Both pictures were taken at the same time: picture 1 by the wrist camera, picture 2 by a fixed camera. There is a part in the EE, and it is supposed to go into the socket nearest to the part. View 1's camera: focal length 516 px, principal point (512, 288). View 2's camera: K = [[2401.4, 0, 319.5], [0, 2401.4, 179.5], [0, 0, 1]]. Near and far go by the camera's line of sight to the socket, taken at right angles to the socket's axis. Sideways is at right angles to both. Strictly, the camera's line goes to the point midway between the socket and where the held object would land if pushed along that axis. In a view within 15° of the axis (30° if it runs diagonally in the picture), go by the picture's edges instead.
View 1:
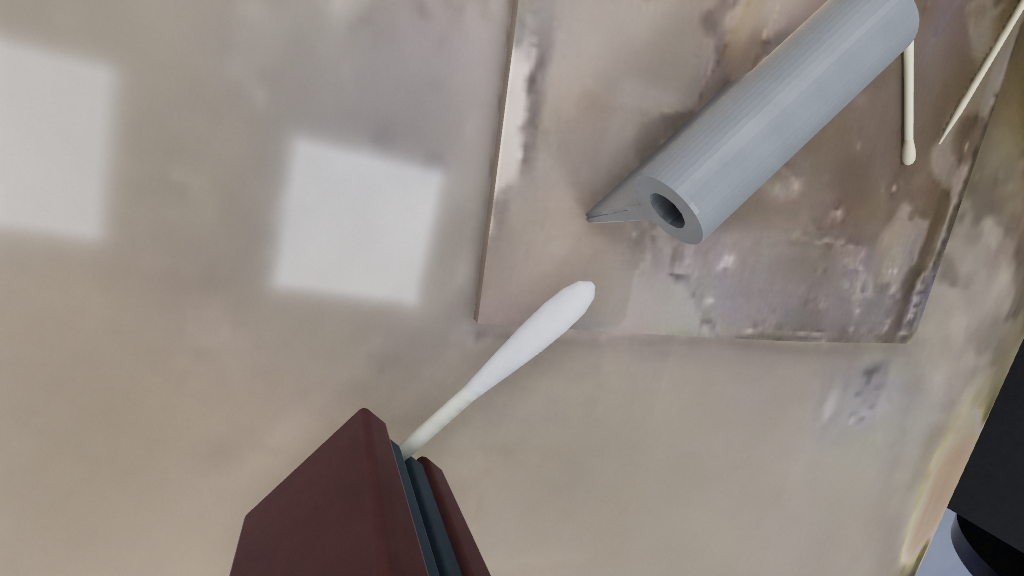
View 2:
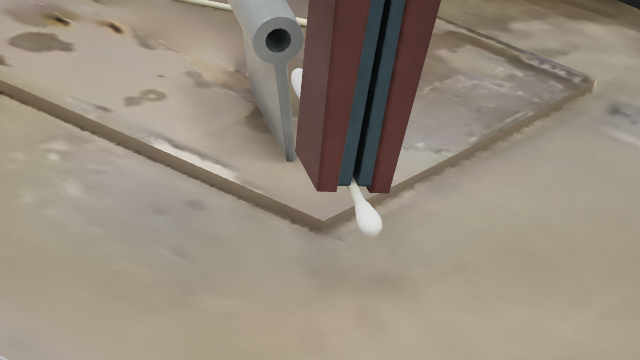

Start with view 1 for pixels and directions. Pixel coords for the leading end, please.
(592, 283)

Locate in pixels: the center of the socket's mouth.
(666, 210)

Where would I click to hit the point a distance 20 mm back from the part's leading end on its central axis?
(483, 381)

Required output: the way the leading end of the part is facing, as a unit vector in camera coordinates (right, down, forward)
[0.75, -0.66, 0.04]

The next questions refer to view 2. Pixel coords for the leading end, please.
(296, 71)

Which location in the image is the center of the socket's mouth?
(278, 40)

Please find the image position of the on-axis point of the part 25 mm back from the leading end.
(322, 124)

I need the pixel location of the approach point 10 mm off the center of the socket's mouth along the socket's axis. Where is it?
(288, 58)

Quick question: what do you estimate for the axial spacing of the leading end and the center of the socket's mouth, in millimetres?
14

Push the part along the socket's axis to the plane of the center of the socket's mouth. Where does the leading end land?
(283, 47)

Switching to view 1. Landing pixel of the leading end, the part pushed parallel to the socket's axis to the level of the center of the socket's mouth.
(664, 217)

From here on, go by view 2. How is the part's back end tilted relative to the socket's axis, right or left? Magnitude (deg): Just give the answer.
1.5° left

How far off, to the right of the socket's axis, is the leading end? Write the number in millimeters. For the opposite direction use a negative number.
0

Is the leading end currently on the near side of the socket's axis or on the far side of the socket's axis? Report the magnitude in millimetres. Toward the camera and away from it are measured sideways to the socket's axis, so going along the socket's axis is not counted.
2 mm to the far side

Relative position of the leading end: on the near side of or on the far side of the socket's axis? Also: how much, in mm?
2 mm to the far side

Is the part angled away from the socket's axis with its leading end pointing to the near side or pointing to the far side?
near side
